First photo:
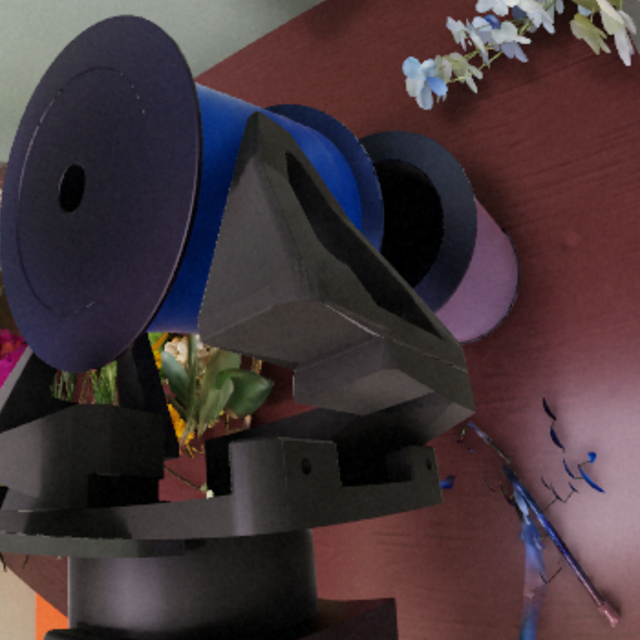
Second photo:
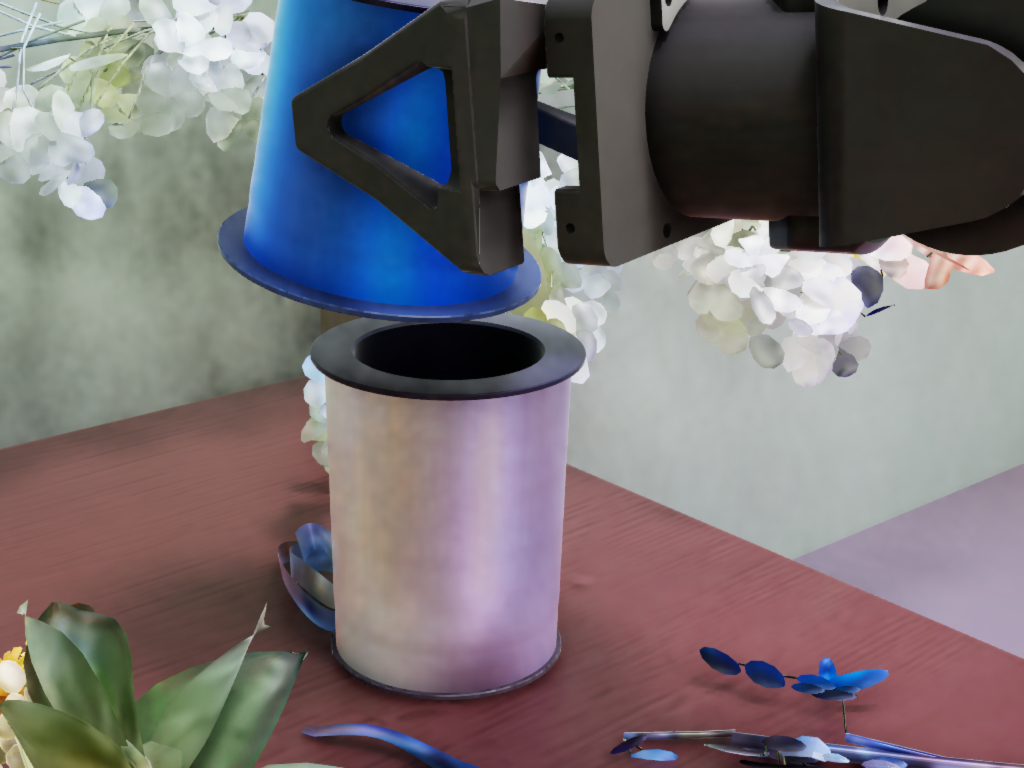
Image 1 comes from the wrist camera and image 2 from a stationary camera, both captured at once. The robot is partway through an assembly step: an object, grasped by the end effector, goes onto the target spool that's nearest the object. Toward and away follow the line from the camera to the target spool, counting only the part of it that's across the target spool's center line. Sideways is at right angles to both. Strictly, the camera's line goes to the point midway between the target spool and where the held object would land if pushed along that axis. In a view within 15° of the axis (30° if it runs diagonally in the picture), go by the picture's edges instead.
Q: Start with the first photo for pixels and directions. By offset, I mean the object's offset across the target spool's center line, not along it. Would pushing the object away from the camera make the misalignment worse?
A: Yes

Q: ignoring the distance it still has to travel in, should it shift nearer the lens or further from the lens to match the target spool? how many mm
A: nearer the lens, 22.2 mm

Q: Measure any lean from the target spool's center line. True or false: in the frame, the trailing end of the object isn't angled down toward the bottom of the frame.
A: False

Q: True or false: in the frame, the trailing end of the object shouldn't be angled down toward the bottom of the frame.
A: True

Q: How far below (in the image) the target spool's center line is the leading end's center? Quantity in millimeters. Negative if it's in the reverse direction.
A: 16.8

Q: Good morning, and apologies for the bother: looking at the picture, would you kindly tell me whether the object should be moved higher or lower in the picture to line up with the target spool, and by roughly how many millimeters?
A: Higher, by 16.8 mm

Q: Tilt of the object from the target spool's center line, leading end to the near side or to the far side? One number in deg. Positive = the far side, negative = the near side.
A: 7

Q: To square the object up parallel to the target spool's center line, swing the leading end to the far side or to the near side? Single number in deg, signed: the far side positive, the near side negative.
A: -7
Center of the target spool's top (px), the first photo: (374, 229)
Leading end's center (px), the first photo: (268, 227)
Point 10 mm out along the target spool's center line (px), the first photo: (362, 223)
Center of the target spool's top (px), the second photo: (448, 348)
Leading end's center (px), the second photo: (380, 257)
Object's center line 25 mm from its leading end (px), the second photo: (391, 177)
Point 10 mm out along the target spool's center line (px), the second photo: (448, 317)
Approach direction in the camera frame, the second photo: [-0.02, 0.94, 0.33]
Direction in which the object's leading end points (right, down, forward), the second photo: [-0.15, 0.90, 0.41]
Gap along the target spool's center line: 34.7 mm
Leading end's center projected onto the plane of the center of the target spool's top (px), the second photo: (381, 367)
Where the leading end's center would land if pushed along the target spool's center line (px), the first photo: (319, 248)
